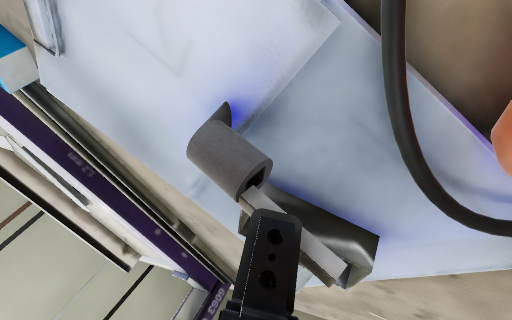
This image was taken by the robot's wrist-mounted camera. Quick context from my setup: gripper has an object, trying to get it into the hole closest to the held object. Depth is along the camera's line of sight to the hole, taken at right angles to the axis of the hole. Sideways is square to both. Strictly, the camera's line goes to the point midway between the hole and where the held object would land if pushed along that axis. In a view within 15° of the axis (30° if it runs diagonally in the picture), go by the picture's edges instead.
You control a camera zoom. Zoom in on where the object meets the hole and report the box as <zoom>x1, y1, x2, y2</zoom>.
<zoom>200, 140, 300, 240</zoom>
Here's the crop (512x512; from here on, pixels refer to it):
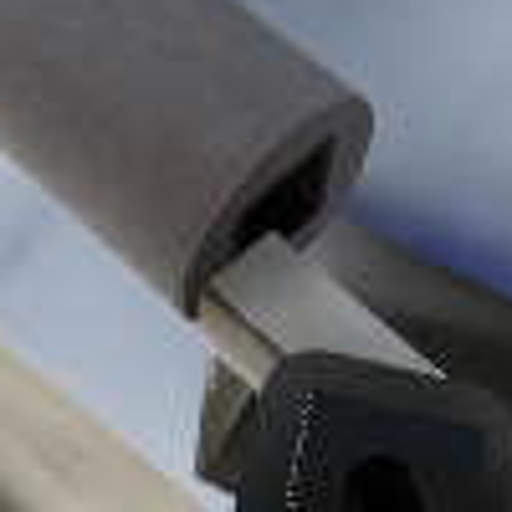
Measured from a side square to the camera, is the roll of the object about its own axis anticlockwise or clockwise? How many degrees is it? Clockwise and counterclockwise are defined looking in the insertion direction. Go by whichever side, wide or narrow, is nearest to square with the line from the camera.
Clockwise, 24 degrees
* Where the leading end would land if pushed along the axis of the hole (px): (233, 282)
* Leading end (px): (236, 284)
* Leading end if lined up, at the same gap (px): (285, 215)
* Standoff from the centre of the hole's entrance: 0.4 mm
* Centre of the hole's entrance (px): (281, 212)
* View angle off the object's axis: 71 degrees
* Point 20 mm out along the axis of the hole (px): (443, 345)
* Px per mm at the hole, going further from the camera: 3.5
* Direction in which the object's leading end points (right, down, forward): [-0.72, -0.58, 0.38]
